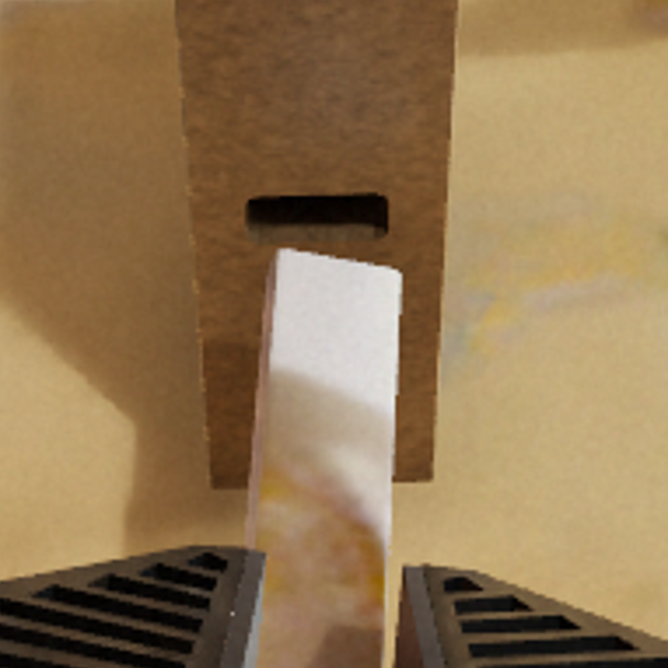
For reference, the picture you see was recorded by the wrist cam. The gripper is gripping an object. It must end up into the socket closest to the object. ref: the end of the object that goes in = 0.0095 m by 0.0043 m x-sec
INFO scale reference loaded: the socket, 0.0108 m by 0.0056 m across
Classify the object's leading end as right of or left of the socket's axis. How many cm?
Right, 0.10 cm
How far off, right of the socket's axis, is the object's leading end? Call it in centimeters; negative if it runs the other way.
0.10
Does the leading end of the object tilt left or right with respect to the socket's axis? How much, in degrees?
Right, 5°
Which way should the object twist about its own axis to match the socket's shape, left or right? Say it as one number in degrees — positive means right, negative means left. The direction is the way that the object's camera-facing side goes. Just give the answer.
-13
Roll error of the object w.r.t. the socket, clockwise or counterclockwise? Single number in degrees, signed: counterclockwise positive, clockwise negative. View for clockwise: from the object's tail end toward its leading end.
-13
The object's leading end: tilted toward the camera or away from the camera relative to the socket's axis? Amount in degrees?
Away, 1°
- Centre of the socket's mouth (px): [317, 219]
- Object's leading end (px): [333, 276]
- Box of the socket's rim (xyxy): [243, 192, 389, 244]
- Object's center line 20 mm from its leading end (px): [320, 507]
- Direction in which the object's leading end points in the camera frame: [0.03, -0.79, 0.62]
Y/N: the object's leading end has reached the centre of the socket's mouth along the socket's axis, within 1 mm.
No
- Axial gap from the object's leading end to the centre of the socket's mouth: 0.72 cm
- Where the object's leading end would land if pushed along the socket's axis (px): [329, 199]
